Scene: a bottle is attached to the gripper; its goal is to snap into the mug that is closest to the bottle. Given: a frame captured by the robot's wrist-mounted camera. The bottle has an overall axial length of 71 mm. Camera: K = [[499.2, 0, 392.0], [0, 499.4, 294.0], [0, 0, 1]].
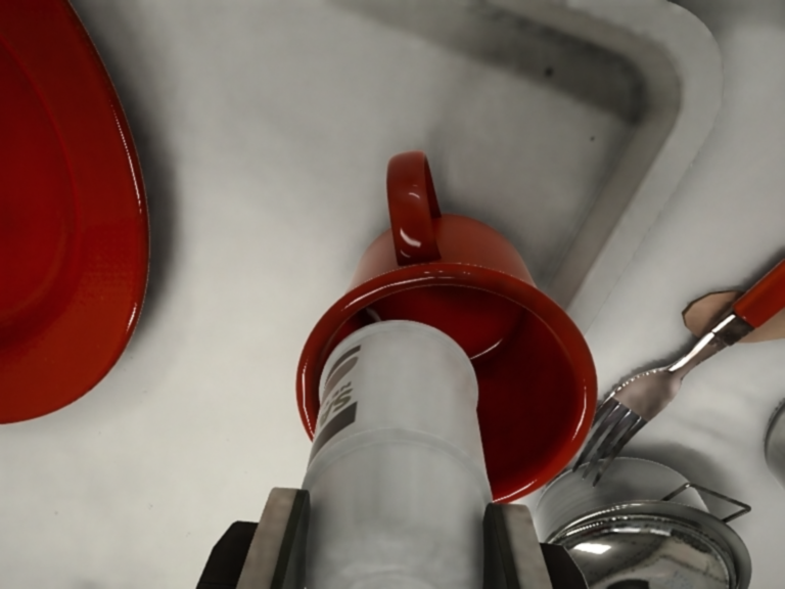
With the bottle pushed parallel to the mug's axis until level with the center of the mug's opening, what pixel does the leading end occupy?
(400, 382)
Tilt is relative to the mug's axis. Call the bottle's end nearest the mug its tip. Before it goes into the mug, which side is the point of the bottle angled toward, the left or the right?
It's angled toward the left.
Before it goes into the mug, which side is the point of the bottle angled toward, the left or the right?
It's angled toward the left.
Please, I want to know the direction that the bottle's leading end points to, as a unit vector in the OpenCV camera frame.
[0.02, -0.31, 0.95]
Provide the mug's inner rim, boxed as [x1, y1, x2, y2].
[312, 286, 582, 504]
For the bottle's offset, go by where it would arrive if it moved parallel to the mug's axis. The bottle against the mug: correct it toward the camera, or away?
away
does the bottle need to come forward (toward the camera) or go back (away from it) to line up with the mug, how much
back, 7.7 mm
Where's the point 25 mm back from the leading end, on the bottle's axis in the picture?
(397, 443)
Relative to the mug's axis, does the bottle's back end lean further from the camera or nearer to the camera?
Nearer
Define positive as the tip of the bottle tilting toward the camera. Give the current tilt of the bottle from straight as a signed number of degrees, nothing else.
-7
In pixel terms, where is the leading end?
(398, 392)
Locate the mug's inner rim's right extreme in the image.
(579, 420)
